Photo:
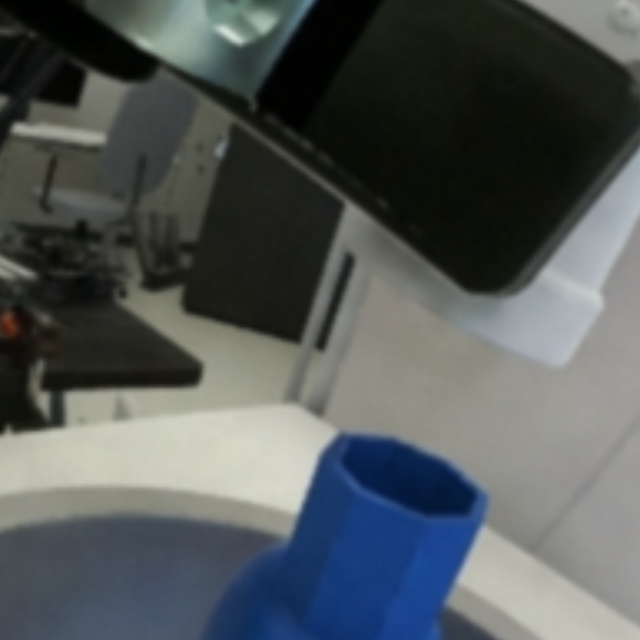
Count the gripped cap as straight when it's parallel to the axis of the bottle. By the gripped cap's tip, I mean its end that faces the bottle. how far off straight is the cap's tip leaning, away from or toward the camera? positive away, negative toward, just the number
+3°
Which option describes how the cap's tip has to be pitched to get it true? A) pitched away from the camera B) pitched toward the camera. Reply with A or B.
B
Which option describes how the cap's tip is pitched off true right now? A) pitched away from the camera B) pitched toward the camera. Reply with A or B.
A
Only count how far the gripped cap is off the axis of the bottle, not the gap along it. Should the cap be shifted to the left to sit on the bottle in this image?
No
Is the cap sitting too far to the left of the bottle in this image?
Yes
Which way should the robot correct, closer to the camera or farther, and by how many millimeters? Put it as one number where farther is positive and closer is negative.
+2 mm
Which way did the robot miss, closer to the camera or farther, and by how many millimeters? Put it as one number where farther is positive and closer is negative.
-2 mm
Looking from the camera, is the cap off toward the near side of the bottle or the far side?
Near side
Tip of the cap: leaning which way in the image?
Left
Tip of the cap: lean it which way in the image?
Right
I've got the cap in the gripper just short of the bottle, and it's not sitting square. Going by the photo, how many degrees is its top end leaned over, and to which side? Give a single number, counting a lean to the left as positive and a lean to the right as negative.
-9°
